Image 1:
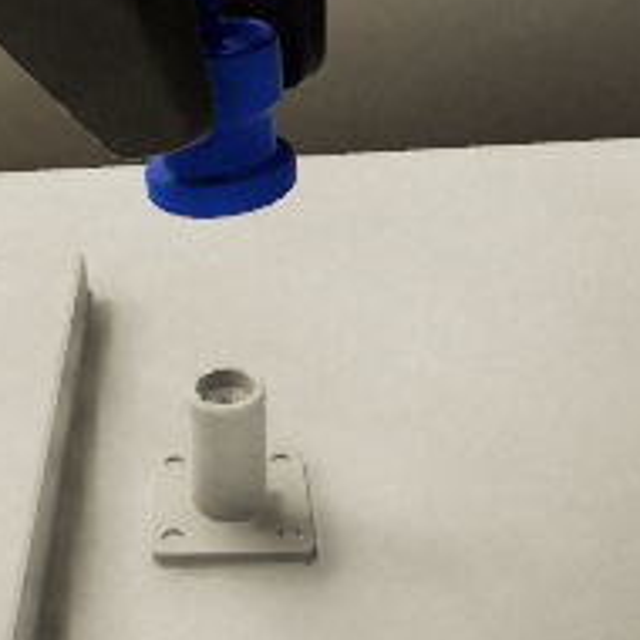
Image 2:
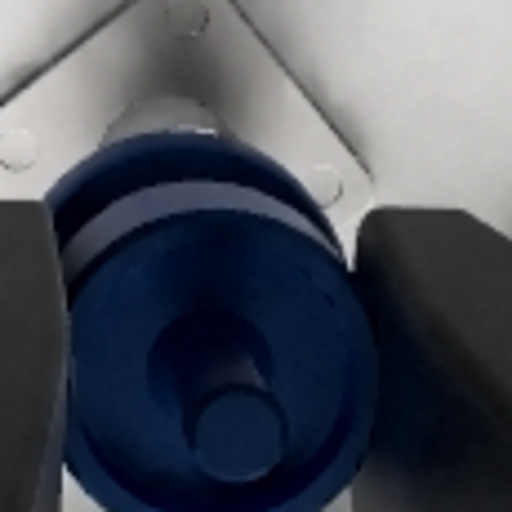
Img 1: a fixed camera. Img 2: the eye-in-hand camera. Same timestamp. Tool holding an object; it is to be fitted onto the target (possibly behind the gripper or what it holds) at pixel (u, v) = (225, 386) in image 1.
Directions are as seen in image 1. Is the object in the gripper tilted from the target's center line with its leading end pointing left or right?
Right

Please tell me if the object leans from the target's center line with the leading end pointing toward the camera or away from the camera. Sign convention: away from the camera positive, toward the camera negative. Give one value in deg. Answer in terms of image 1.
-1

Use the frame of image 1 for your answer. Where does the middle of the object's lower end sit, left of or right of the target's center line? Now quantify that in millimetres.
0 mm

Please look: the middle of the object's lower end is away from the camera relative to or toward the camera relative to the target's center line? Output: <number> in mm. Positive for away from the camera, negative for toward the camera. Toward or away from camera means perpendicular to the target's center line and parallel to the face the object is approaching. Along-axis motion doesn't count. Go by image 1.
3
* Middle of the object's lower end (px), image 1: (222, 188)
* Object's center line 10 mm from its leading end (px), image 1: (210, 90)
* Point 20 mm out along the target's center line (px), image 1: (219, 216)
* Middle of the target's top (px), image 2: (189, 201)
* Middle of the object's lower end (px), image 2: (175, 291)
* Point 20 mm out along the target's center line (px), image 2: (224, 257)
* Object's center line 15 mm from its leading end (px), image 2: (215, 382)
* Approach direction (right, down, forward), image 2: [0.06, -0.04, 1.00]
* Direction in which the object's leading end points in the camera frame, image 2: [0.04, -0.11, 0.99]
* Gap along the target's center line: 22 mm
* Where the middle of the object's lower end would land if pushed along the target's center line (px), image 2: (144, 225)
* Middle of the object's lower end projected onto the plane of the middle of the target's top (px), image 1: (228, 372)

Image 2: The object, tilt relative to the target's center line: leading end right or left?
Left

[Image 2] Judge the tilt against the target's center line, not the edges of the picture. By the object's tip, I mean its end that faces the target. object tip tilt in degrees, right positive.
-2
